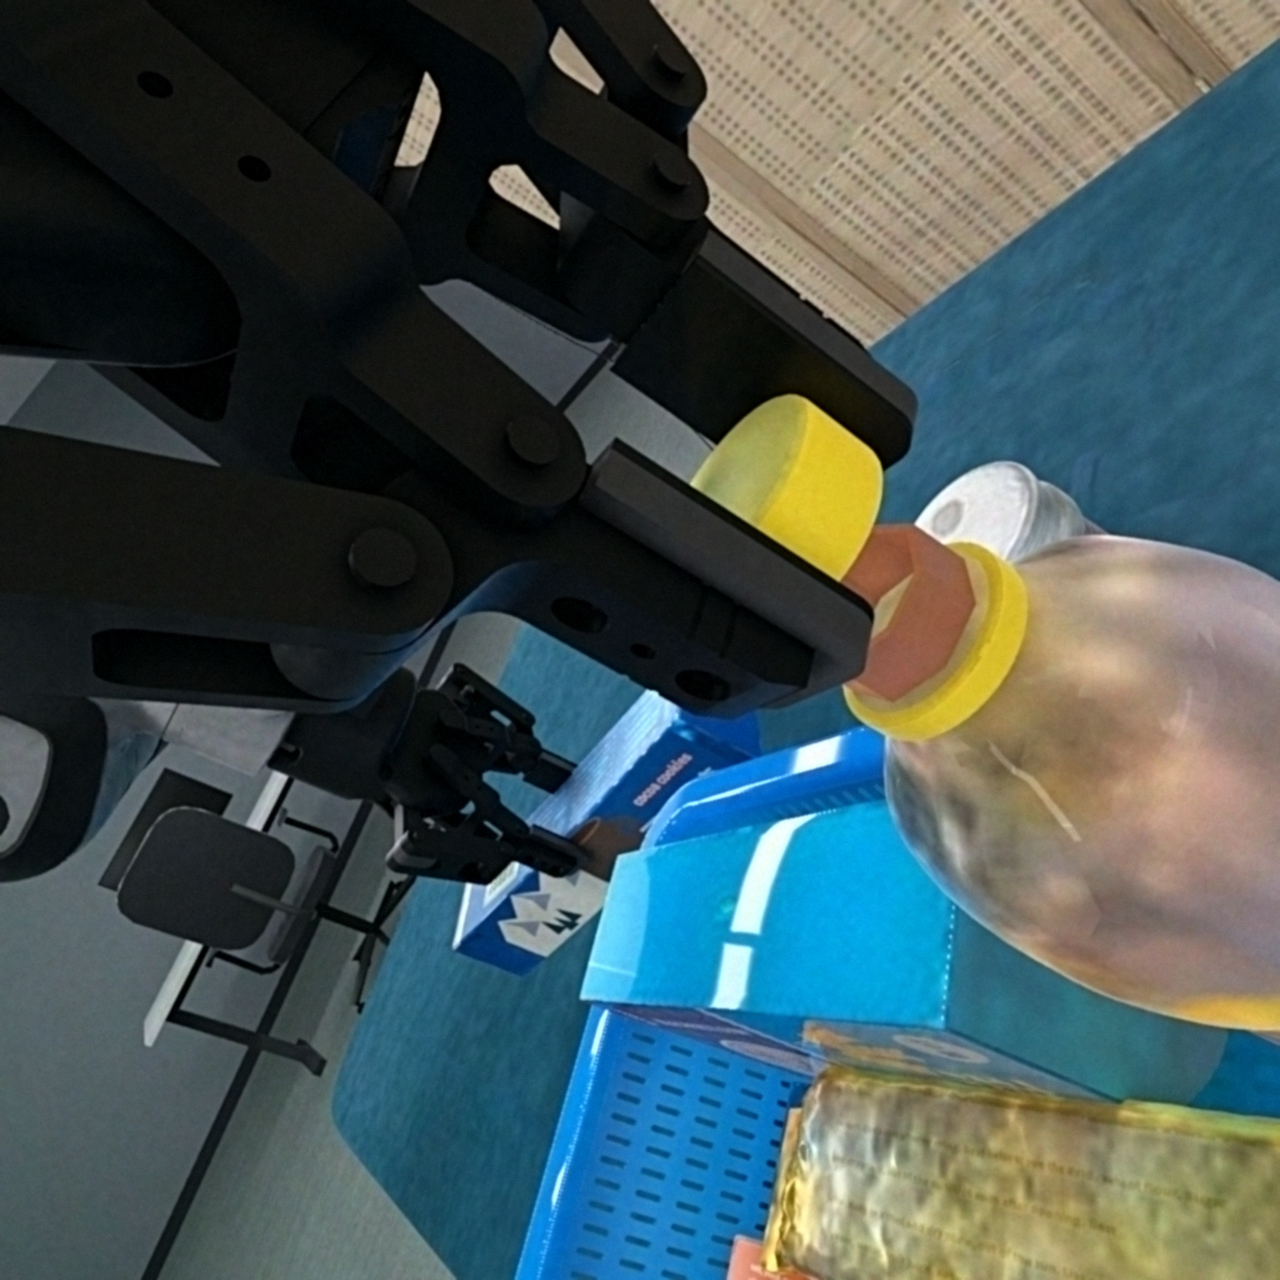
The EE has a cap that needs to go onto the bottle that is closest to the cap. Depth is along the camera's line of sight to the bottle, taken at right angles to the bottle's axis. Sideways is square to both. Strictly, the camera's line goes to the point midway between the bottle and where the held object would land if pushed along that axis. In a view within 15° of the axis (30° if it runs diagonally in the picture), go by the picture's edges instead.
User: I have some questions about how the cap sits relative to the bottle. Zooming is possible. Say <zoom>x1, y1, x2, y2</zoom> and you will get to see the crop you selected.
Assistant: <zoom>730, 400, 1110, 780</zoom>
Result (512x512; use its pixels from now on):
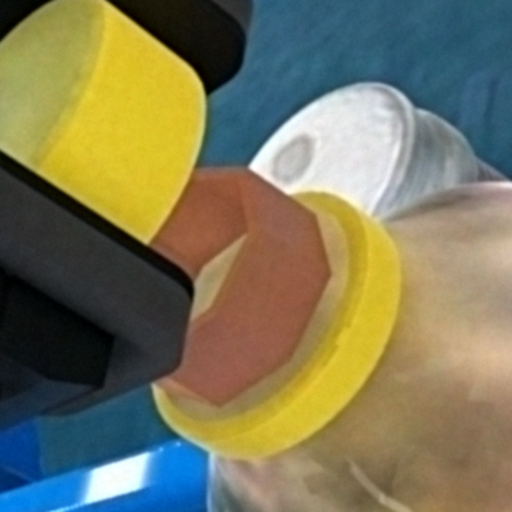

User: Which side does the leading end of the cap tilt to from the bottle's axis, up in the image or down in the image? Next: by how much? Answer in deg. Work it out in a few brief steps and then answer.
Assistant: Leading end at (99, 196)
10 mm back along its center line: (21, 141)
If it were straight, that would be at (19, 144)
The difference has a component of 3.5 px up in the image
At about 10.72 px/mm, that's 3.5 / 10.72 = 0.3 mm
Its tail end leans asin(0.3 / 10) = 2° that way, so its leading end points down in the image
=> 2° down

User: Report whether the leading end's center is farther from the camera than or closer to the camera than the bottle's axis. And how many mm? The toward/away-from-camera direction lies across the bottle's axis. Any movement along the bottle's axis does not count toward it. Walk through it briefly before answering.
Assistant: Leading end at (99, 196), bottle at (171, 262)
Gap along the axis ≈ 12.0 mm
Pushed straight on, it lands at (189, 254)
Its miss has a component of 10.3 px closer to the camera
Scale that way ≈ 5.05 px/mm
Offset = 10.3 / 5.05 = 2.0 mm
=> 2.0 mm closer

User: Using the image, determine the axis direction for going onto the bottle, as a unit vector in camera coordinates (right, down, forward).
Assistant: [0.82, 0.45, 0.34]

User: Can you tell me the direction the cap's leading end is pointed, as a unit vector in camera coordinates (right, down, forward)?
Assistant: [0.81, 0.48, 0.34]

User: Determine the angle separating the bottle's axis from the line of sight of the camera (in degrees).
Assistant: 60
